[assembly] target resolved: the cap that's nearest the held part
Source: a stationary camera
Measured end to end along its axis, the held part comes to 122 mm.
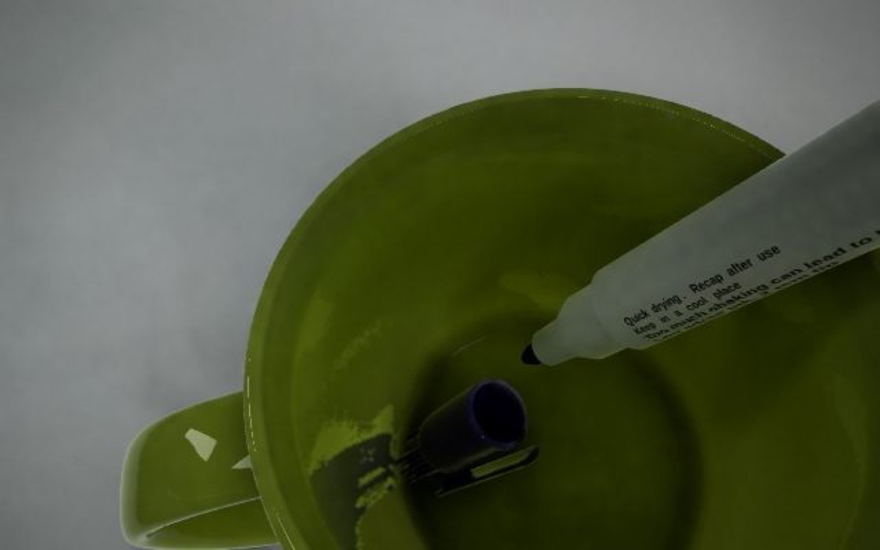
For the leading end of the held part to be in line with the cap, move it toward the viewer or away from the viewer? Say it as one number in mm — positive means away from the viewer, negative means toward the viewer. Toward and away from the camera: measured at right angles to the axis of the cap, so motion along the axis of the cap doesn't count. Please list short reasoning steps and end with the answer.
Leading end at (523, 359), cap at (499, 412)
Gap along the axis ≈ 11.1 mm
Pushed straight in, it lands at (494, 378)
Its miss has a component of 12.3 px away from the viewer
Scale that way ≈ 3.52 px/mm
Offset = 12.3 / 3.52 = 3.5 mm
Answer: -3.5

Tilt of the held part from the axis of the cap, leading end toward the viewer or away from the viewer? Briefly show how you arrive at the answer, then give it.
Leading end at (523, 359)
50 mm back along its center line: (738, 248)
If it were straight, that would be at (729, 227)
The difference has a component of 4.6 px toward the viewer
At about 3.15 px/mm, that's 4.6 / 3.15 = 1.5 mm
Its rear end leans asin(1.5 / 50) = 2° that way, so its leading end points away from the viewer
Answer: away

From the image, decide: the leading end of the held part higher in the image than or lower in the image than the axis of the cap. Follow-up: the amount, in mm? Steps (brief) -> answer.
Leading end at (523, 359), cap at (499, 412)
Gap along the axis ≈ 11.1 mm
Pushed straight in, it lands at (494, 378)
Its miss has a component of 31.2 px toward the top of the picture
Scale that way ≈ 4.71 px/mm
Offset = 31.2 / 4.71 = 6.6 mm
Answer: higher, 6.6 mm

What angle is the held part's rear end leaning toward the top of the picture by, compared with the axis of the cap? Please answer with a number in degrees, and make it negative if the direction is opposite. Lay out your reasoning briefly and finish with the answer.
Leading end at (523, 359)
50 mm back along its center line: (738, 248)
If it were straight, that would be at (729, 227)
The difference has a component of 22.6 px toward the bottom of the picture
At about 7.28 px/mm, that's 22.6 / 7.28 = 3.1 mm
Its rear end leans asin(3.1 / 50) = 4° that way, so its leading end points toward the top of the picture
Answer: -4

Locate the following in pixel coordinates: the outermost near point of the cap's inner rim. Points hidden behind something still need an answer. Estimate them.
(478, 425)

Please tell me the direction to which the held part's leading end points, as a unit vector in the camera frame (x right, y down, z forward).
[-0.49, 0.43, 0.76]
